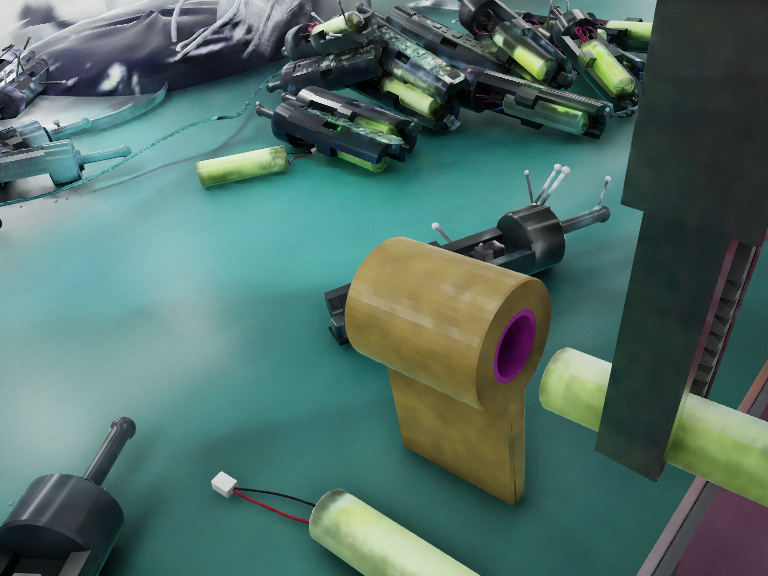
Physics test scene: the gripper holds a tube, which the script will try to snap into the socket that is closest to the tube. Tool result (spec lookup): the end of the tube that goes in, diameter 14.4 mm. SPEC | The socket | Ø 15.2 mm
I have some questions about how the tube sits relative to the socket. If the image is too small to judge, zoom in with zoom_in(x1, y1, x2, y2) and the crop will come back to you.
zoom_in(380, 110, 760, 490)
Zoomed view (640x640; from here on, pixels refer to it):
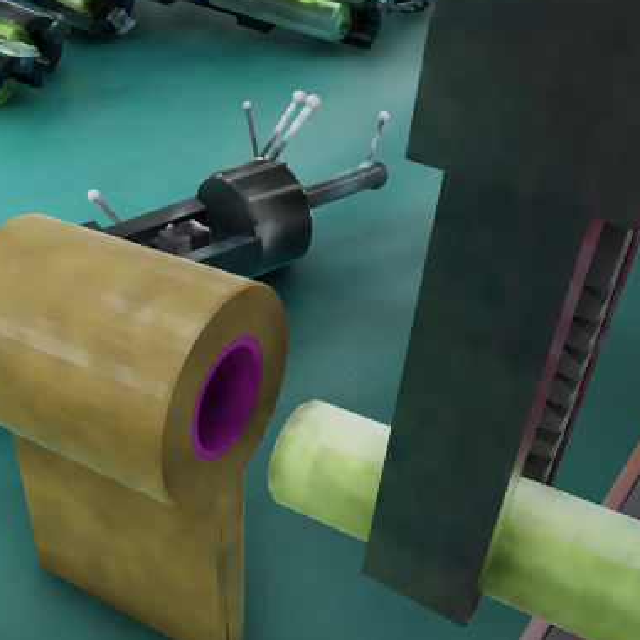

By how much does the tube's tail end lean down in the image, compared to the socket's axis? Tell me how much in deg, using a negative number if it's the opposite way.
0

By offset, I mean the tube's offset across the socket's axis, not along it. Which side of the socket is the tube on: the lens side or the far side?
the far side
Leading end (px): (290, 448)
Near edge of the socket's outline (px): (205, 389)
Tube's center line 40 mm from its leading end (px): (614, 580)
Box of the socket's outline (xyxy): [197, 345, 257, 451]
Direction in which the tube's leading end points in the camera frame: [-0.75, -0.29, 0.59]

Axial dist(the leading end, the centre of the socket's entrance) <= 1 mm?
No
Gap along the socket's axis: 10.1 mm
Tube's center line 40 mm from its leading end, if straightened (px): (614, 578)
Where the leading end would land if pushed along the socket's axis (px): (224, 421)
